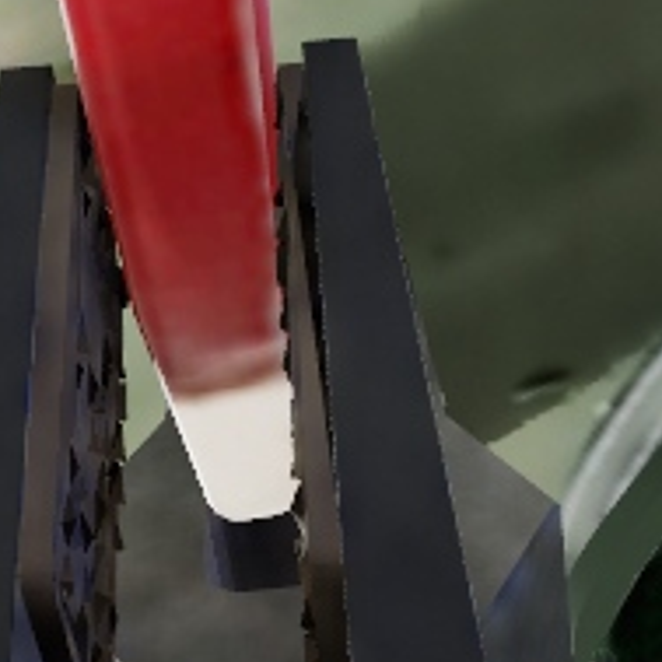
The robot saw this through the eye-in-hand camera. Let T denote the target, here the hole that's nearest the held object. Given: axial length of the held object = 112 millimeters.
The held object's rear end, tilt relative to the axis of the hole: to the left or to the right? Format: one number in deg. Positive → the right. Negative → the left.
0
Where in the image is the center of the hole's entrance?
[292, 529]
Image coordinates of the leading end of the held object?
[258, 482]
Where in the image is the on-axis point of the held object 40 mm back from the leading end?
[181, 75]
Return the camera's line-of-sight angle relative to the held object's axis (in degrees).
51°
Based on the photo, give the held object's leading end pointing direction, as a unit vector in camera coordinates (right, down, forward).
[0.17, 0.85, 0.50]
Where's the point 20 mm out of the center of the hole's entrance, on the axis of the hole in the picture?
[261, 344]
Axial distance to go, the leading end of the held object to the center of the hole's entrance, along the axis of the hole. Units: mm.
6.0 mm
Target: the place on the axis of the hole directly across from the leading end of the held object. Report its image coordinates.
[283, 475]
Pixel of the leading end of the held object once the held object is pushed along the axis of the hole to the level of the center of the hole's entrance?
[267, 535]
